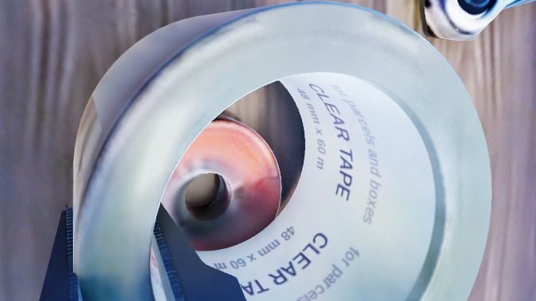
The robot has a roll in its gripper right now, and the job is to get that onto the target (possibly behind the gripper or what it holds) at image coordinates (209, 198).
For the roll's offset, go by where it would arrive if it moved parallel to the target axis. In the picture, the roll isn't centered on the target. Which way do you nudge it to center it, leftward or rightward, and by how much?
Leftward, 2 mm
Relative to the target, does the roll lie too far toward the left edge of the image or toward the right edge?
It lies too far toward the right edge.
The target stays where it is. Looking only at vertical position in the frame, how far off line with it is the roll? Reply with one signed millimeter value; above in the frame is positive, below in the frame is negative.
+19 mm
